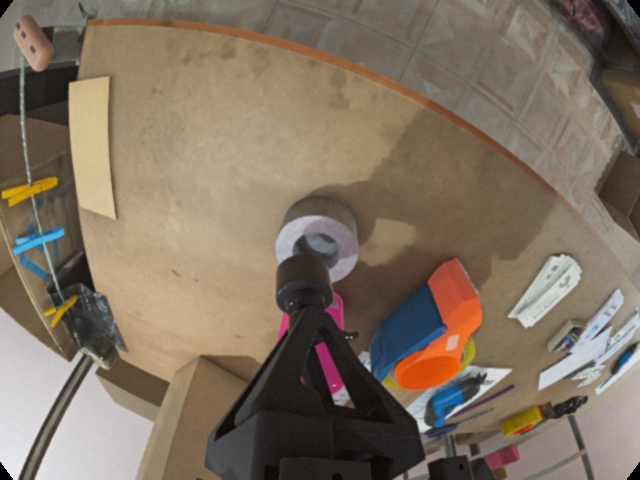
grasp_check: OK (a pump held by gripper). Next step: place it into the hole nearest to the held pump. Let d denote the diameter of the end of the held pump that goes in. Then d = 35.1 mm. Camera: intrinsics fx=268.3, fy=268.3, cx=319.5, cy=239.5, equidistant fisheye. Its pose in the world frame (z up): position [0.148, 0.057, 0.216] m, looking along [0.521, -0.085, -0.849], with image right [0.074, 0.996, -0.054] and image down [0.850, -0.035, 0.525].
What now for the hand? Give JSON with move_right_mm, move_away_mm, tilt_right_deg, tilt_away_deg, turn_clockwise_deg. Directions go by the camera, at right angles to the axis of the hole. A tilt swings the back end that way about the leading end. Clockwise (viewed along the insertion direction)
{"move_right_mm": 7.4, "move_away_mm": 1.4, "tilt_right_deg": -10, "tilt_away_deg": -3, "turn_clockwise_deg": 0}
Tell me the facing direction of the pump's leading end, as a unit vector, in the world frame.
[-0.09, -0.16, -0.98]
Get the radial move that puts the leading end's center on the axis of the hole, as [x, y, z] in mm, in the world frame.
[2.9, 7.0, 0.0]
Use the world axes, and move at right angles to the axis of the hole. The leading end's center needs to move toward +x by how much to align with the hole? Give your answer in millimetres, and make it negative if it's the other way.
3
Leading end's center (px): (302, 275)
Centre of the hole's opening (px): (316, 253)
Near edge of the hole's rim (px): (319, 232)
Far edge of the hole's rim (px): (313, 272)
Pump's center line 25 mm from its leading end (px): (305, 304)
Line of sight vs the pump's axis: 44°
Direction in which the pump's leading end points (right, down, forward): [-0.11, -0.59, 0.80]
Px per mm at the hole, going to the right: 1.3
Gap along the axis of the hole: 29 mm
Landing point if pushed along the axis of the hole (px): (306, 250)
